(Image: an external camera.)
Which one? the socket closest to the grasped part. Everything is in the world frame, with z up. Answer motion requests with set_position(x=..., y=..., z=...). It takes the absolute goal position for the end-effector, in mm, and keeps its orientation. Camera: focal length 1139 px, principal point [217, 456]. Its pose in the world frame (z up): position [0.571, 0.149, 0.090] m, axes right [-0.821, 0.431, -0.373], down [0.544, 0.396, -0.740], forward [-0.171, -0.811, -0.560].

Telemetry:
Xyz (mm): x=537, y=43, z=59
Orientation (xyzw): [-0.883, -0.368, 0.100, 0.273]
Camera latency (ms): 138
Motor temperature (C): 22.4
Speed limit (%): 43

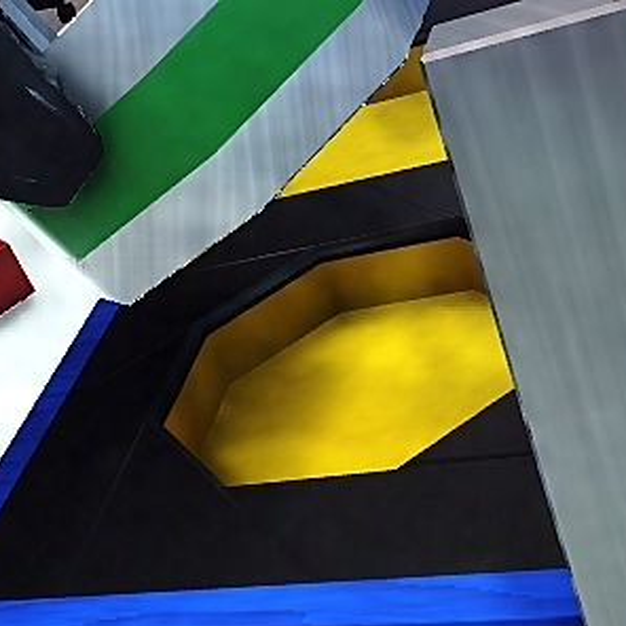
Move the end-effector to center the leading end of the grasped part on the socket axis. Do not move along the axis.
set_position(x=535, y=42, z=59)
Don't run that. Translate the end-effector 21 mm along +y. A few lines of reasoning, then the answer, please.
Now at x=537, y=43, z=59
Move by x=0, y=21, z=0
x: 537 + 0 = 537
y: 43 + 21 = 64
z: 59 + 0 = 59
Answer: set_position(x=537, y=64, z=59)
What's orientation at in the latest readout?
[-0.883, -0.368, 0.100, 0.273]
